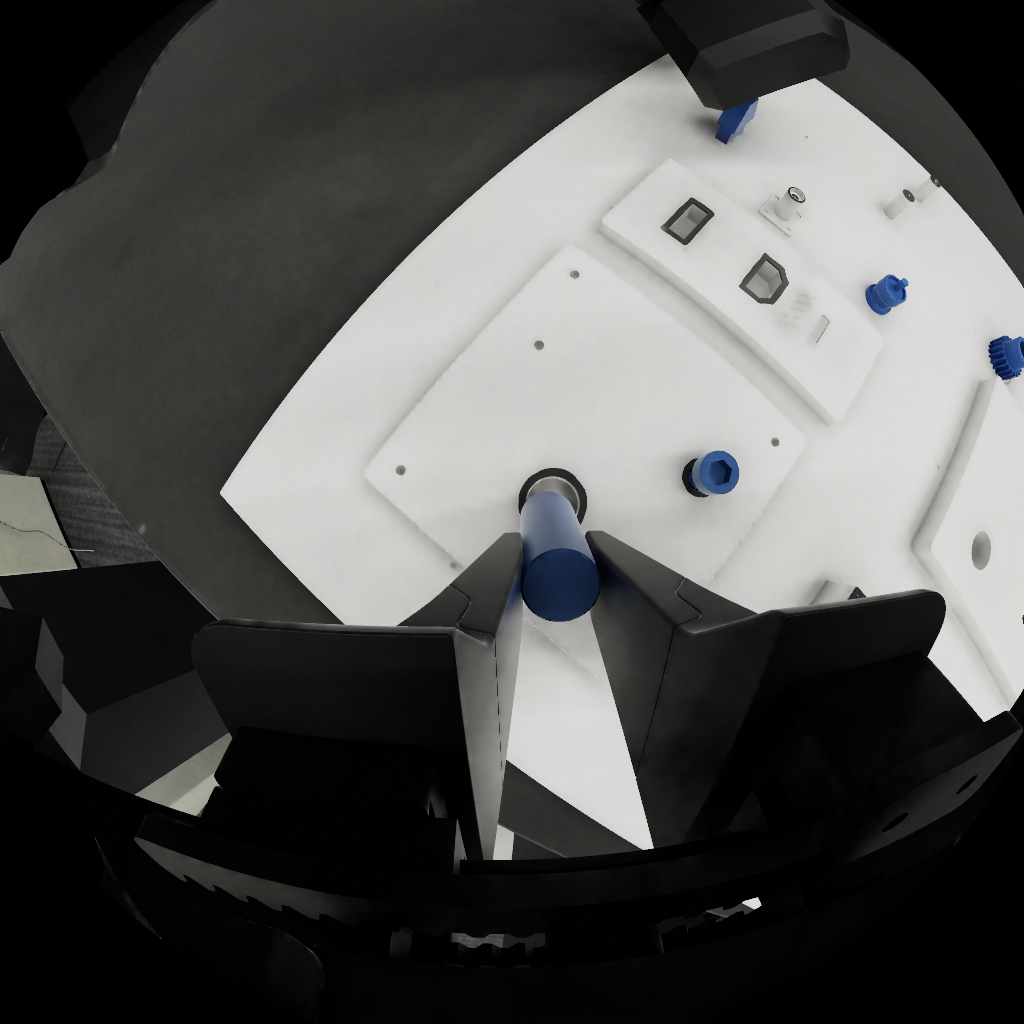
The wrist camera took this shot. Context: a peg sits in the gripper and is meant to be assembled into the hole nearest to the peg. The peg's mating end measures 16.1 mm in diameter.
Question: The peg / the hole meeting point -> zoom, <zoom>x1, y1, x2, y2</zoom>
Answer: <zoom>480, 450, 650, 620</zoom>
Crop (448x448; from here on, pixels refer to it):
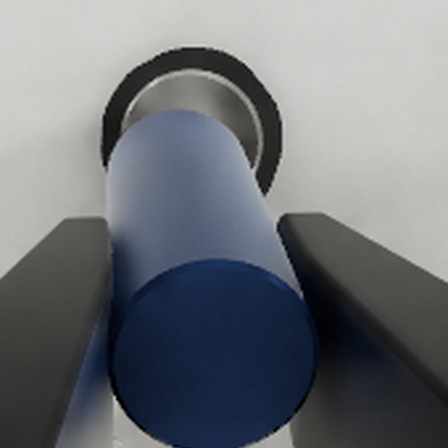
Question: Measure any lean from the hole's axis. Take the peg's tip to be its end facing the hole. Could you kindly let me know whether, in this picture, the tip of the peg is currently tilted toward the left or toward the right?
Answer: The tip is tilted toward the left.
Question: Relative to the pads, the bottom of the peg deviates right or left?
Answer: right
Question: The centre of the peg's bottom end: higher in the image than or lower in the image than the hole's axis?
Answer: lower
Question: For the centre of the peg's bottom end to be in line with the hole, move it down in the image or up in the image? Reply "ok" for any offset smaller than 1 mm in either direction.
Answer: up
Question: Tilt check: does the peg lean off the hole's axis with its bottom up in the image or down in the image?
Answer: up
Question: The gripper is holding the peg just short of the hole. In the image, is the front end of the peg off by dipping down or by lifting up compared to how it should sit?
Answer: up
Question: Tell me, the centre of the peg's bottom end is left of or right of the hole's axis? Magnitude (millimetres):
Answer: left, 2 mm
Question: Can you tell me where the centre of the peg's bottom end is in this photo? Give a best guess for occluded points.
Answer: (177, 177)
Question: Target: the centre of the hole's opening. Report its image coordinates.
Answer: (191, 140)
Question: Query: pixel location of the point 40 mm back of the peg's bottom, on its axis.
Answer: (204, 309)
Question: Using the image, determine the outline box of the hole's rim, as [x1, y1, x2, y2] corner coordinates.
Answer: [120, 69, 263, 212]
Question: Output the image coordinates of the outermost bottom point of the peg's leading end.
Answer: (176, 245)
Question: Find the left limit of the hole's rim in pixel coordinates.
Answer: (119, 140)
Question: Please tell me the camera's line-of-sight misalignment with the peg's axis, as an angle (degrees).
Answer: 16°
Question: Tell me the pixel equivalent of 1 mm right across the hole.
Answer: 8.4
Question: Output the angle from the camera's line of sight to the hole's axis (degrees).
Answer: 2°
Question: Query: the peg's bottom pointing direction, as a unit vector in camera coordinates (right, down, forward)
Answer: [0.02, -0.26, 0.97]
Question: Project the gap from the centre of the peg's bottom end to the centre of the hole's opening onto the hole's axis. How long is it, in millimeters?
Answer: Hard to tell from nearly end-on: roughly 5 to 21 mm. A look from the side would settle it.
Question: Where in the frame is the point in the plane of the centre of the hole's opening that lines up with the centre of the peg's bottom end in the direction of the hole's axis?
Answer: (176, 178)
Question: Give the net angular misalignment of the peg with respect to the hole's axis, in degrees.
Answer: 16°
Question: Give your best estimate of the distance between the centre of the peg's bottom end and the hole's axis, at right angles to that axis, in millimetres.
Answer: 5 mm
